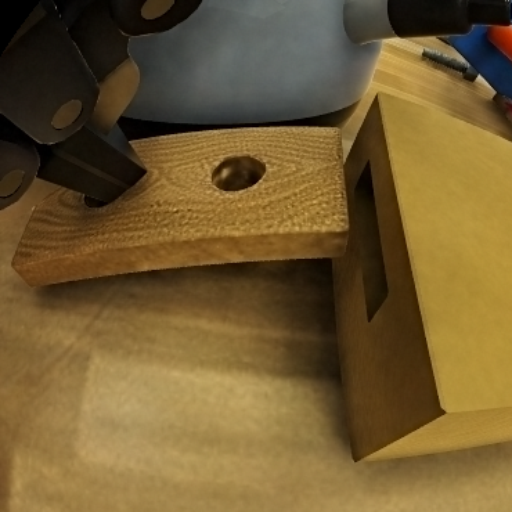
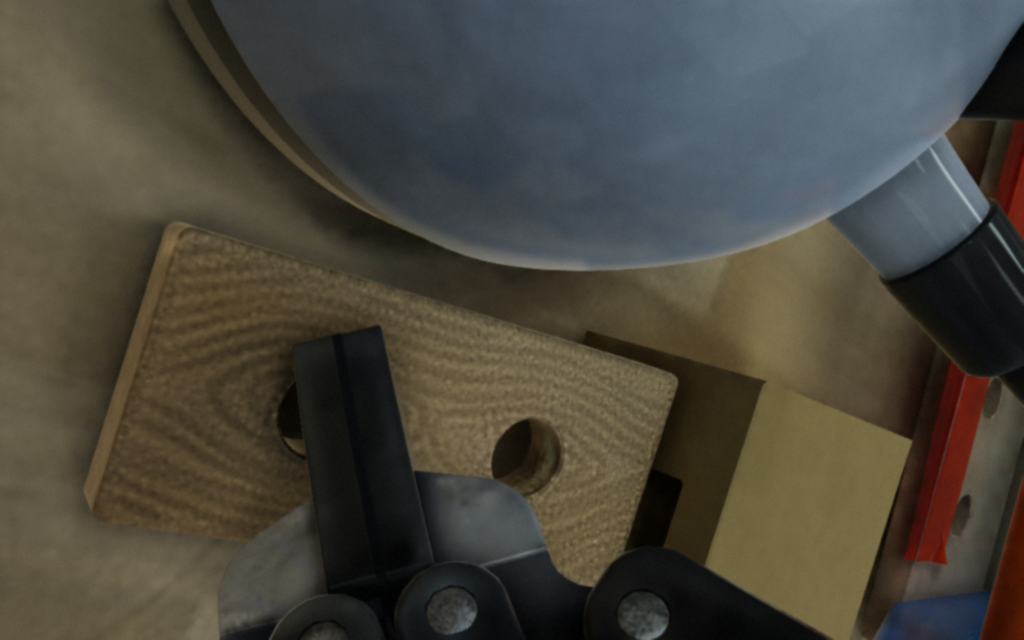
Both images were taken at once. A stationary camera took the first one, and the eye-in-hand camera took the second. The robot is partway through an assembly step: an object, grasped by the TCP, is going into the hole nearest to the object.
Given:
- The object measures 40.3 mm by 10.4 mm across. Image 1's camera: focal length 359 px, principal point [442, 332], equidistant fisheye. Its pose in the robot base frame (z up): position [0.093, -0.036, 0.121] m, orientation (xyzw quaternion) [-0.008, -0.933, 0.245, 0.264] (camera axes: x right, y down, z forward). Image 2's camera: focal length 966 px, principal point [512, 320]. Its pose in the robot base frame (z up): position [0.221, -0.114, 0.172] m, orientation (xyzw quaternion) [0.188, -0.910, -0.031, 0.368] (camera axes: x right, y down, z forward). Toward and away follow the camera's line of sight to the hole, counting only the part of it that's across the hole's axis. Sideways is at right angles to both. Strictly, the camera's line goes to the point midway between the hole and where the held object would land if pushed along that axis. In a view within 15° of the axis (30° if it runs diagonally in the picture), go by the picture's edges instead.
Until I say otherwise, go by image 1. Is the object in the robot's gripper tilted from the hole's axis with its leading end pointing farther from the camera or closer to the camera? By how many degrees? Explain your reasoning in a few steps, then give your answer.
If it were straight, the object would be seen about 77° from end-on
It's seen about 83° from end-on
Its tail end leans 83 - 77 = 6° farther from the camera, so its leading end points closer to the camera
Final answer: 6° closer

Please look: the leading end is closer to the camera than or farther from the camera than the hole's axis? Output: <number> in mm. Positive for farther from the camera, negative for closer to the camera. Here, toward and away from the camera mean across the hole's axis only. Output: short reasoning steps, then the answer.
Image 1: leading end at [342, 184], hole at [367, 231]
Image 2: leading end at [630, 475], hole at [625, 579]
Let g be the gap along the axis, d the offset away from image 1's camera, and s the offset downward in image 1
s ≈ -9.8 mm
In image 1 it looks 8.7 mm out along the axis: 0.95 g + 0.31 d + 0.02 s = 8.7
In image 2 it looks -18.3 mm across the axis (down is positive): -0.92 d + 0.4 s = -18.3
Solving: g = 4.3 mm, d = 15.6 mm
Final answer: 15.6

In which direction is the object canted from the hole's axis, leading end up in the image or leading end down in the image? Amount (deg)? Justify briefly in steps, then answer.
Leading end at [342, 184]
50 mm back along its center line: [154, 195]
If it were straight, that would be at [151, 160]
The difference has a component of 34.4 px down in the image
At about 4.09 px/mm, that's 34.4 / 4.09 = 8.4 mm
Its tail end leans asin(8.4 / 50) = 10° that way, so its leading end points up in the image
Final answer: 10° up

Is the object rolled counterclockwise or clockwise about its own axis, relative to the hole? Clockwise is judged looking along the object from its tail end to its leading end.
Clockwise
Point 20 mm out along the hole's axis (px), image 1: [278, 218]
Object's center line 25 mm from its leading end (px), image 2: [519, 451]
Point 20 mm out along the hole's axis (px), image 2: [553, 571]
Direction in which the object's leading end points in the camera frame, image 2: [0.81, 0.25, 0.53]
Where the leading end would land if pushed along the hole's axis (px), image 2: [644, 478]
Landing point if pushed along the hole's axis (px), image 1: [358, 187]

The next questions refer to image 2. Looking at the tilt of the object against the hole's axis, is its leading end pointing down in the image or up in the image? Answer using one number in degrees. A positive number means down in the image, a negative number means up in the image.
0

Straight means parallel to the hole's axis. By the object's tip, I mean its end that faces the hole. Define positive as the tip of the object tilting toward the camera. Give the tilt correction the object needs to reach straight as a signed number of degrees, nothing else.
-11

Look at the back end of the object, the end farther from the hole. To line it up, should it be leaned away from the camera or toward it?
Toward it
